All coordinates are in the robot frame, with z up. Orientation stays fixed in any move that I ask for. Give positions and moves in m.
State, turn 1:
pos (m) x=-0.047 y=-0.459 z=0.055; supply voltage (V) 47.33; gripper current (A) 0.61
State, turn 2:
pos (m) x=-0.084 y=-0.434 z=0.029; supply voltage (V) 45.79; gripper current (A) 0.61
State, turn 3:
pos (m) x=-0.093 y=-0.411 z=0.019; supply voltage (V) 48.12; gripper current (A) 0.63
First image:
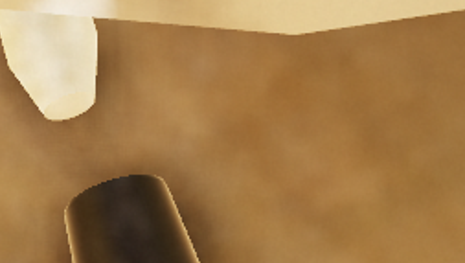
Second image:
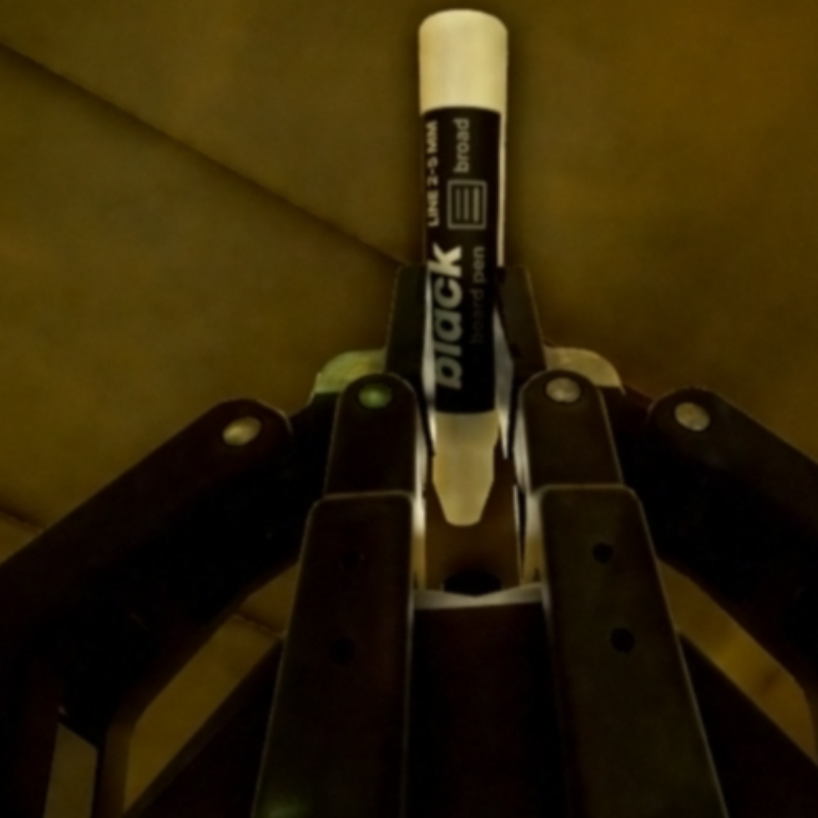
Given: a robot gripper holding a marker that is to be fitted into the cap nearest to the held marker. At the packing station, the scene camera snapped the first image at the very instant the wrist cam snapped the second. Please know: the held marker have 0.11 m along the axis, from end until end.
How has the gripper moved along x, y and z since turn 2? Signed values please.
x=-0.009 y=0.023 z=-0.010
